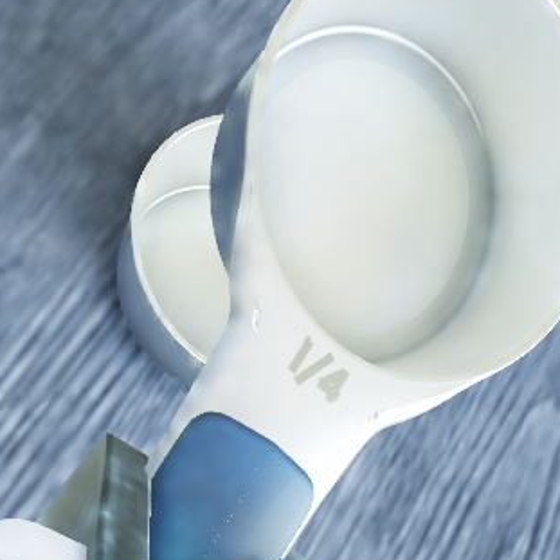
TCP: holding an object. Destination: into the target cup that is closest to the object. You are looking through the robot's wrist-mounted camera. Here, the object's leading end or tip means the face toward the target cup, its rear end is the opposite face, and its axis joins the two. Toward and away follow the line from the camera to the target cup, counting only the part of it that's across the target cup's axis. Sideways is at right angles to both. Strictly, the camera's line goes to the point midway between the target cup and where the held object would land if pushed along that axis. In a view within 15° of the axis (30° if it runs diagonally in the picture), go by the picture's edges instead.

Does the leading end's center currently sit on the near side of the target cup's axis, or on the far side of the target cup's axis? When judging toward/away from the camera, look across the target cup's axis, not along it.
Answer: near side
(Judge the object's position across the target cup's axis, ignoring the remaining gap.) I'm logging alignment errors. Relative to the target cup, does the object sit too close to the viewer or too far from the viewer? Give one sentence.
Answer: It sits too close to the viewer.
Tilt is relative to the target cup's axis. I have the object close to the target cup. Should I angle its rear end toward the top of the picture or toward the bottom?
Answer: Top
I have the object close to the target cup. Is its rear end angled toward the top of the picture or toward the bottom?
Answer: Bottom
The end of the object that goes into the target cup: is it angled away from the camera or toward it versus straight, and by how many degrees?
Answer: Away from the camera, 11°
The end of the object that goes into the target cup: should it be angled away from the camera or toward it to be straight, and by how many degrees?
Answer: Toward the camera, 11°
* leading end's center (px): [358, 204]
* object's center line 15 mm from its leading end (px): [406, 185]
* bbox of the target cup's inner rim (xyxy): [138, 120, 374, 378]
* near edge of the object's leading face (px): [238, 301]
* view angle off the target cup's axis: 34 degrees
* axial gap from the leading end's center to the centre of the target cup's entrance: 57.5 mm
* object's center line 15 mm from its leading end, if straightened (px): [410, 160]
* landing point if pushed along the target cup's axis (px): [227, 311]
